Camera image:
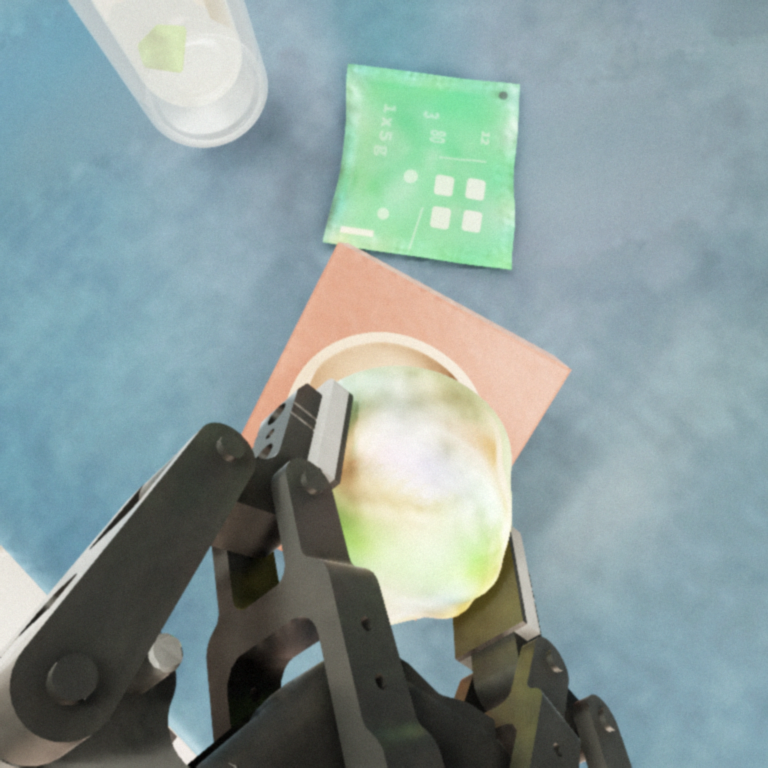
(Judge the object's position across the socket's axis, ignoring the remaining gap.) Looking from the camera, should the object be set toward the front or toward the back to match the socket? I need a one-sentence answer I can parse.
It should be set toward the back.
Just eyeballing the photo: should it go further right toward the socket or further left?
It should go further left.
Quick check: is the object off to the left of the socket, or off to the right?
It's off to the right.
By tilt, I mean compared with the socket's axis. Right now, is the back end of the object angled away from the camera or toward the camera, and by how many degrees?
Away from the camera, 23 degrees
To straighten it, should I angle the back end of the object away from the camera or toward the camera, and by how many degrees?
Toward the camera, 23 degrees
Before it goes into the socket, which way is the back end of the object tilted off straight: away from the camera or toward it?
The back end is tilted 23° away from the camera.
